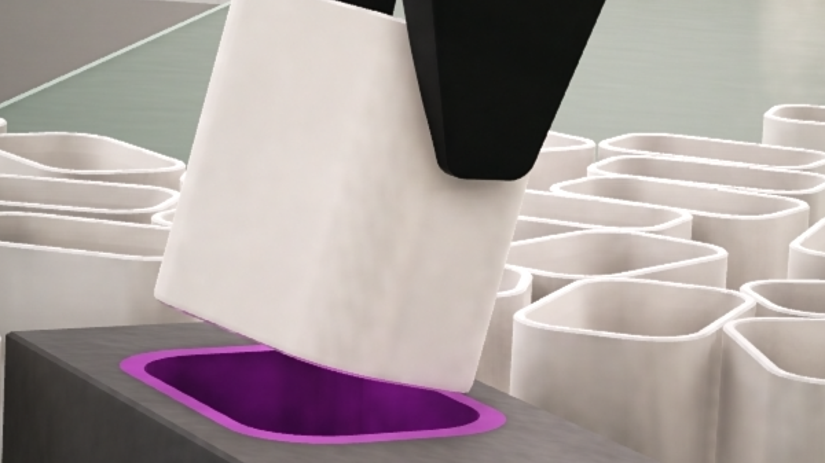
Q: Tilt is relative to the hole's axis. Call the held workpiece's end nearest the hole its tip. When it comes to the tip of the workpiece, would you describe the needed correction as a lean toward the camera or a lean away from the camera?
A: Away
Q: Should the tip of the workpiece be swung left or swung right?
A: It should be swung right.
